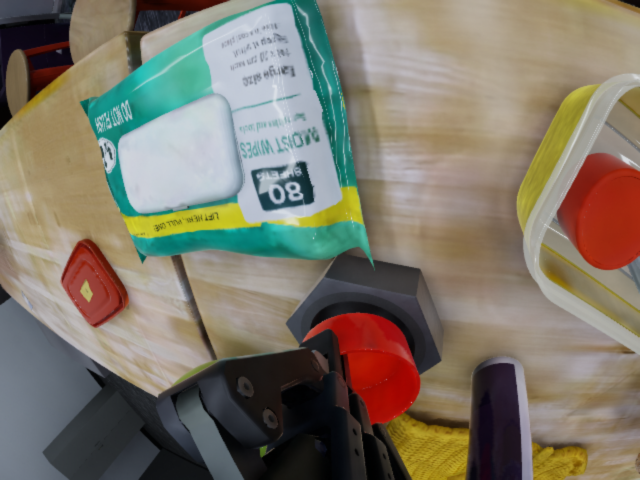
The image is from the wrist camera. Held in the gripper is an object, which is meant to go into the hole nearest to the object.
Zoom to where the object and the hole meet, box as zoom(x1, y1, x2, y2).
zoom(270, 240, 460, 430)
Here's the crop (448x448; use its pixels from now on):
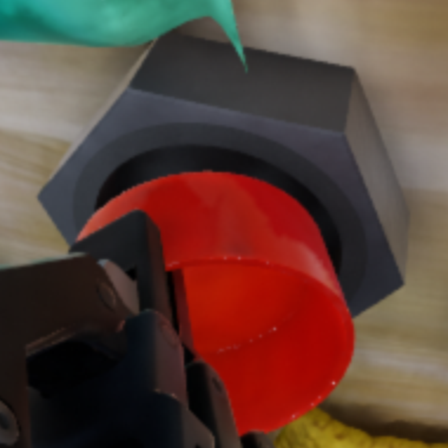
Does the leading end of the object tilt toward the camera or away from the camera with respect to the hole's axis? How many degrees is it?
Away, 9°
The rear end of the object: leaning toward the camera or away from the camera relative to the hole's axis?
Toward
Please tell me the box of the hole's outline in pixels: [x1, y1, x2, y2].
[94, 144, 342, 326]
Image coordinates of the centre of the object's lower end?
(197, 270)
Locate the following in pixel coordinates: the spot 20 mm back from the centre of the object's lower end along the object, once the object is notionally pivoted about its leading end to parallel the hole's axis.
(176, 324)
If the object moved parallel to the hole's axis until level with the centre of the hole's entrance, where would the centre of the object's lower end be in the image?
(214, 225)
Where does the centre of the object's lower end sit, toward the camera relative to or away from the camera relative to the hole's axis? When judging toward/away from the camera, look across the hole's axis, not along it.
Toward
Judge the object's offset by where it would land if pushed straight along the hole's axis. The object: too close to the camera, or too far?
Too close
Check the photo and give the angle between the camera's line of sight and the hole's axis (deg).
47°
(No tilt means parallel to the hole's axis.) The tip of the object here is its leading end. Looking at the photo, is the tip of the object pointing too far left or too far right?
It's pointing too far left.
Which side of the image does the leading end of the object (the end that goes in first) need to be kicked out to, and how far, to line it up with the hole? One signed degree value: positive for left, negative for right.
-18°
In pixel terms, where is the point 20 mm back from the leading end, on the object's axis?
(202, 322)
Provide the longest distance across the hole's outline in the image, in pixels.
254 px
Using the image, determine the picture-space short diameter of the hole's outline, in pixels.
172 px
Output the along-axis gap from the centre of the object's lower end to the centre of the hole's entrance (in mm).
18.9 mm
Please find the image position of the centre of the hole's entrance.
(214, 245)
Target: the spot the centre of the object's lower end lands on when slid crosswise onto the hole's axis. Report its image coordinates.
(197, 290)
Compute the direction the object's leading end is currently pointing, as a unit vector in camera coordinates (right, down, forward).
[0.02, -0.38, 0.93]
